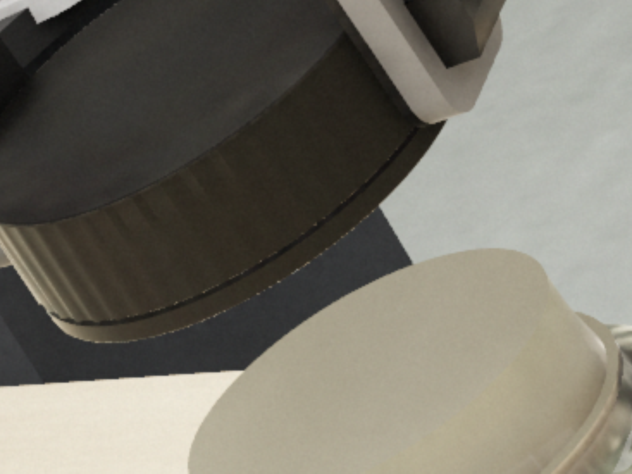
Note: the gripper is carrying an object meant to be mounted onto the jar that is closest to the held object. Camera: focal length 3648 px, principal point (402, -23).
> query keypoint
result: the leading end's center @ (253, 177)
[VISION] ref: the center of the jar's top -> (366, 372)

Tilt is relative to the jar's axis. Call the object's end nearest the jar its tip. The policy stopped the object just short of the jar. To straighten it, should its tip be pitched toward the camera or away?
Its tip should be pitched toward the camera.

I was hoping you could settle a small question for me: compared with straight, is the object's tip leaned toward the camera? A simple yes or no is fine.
No

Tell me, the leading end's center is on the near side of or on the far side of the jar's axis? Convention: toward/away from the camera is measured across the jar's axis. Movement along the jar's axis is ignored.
near side

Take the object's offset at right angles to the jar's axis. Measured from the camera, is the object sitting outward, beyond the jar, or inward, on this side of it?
Inward

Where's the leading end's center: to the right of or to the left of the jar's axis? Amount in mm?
right, 1 mm

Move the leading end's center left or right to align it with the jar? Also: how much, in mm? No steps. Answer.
left, 1 mm

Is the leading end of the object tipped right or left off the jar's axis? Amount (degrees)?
right, 3°

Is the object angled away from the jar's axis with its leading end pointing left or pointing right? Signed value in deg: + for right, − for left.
+3

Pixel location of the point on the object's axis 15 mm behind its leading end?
(192, 89)

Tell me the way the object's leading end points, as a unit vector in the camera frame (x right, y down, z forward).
[0.51, 0.77, 0.37]

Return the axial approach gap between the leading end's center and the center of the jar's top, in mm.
34 mm

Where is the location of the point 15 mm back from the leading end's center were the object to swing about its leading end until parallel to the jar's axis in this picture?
(196, 83)

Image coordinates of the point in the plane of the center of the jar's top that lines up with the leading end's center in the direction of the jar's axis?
(377, 381)
